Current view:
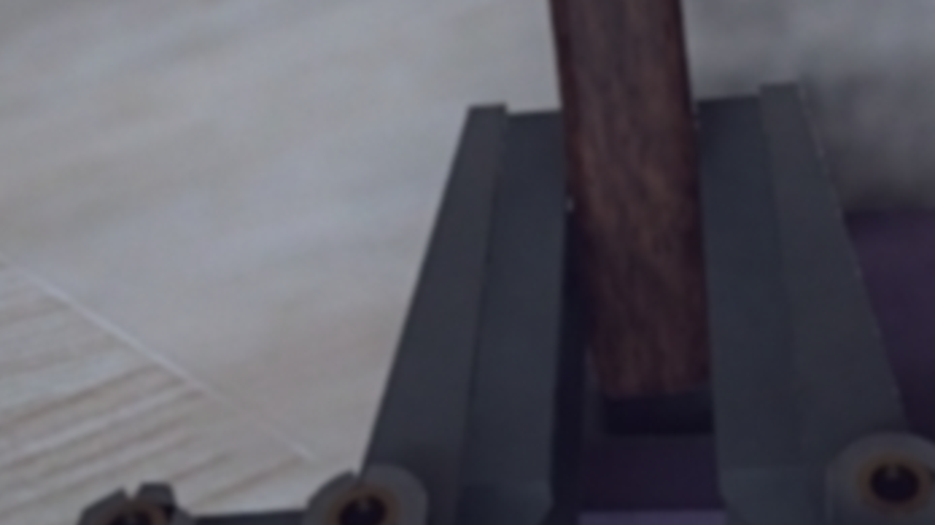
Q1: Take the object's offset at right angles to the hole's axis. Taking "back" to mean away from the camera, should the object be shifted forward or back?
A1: back
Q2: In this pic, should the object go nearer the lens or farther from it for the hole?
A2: Farther
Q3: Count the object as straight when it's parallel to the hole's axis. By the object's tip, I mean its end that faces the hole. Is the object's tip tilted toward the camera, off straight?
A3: No.
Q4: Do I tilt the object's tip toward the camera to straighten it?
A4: Yes.
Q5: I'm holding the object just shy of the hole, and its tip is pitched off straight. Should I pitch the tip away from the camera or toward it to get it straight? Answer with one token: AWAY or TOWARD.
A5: TOWARD
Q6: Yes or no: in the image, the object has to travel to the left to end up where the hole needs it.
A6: No
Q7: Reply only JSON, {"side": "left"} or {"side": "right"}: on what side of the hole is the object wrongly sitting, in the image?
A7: {"side": "left"}
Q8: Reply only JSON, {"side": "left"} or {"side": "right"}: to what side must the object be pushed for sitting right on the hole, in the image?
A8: {"side": "right"}
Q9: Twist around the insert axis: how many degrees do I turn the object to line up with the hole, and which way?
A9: 7°, clockwise
